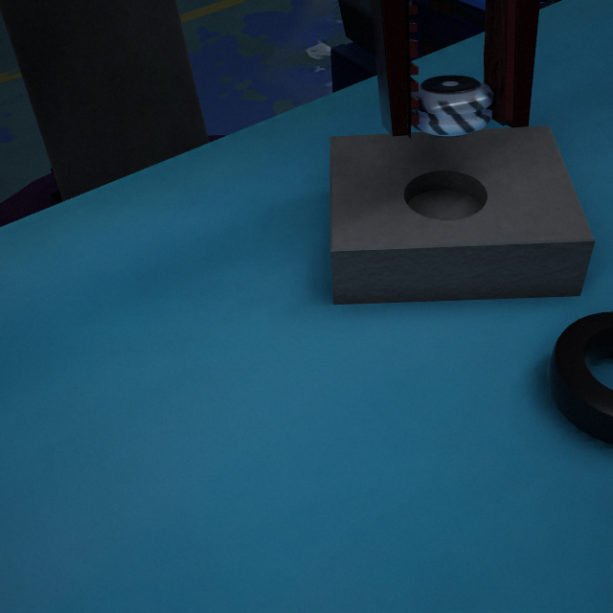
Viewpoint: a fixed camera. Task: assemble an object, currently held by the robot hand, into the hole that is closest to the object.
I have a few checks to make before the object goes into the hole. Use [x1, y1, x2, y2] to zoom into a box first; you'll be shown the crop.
[290, 70, 540, 320]
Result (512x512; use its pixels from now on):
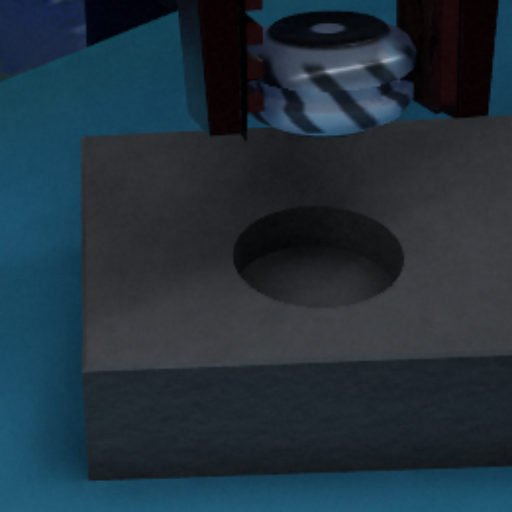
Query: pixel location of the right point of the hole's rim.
[404, 259]
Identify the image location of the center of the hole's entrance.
[317, 255]
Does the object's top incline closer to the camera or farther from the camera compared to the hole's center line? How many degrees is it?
farther, 12°
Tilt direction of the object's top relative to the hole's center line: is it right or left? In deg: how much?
left, 2°
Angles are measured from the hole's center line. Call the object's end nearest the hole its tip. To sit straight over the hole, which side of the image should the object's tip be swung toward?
Left
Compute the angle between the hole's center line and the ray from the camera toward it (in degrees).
54°
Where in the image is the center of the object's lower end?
[324, 117]
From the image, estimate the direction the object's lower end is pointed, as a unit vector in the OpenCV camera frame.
[0.07, 0.84, 0.54]
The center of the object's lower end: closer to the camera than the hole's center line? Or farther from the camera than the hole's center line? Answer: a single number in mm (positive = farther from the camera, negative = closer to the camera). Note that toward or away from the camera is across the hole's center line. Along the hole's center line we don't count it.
2
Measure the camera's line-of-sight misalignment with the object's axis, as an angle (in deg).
70°
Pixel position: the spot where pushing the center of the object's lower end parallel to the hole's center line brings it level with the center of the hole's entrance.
[315, 244]
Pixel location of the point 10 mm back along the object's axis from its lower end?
[327, 43]
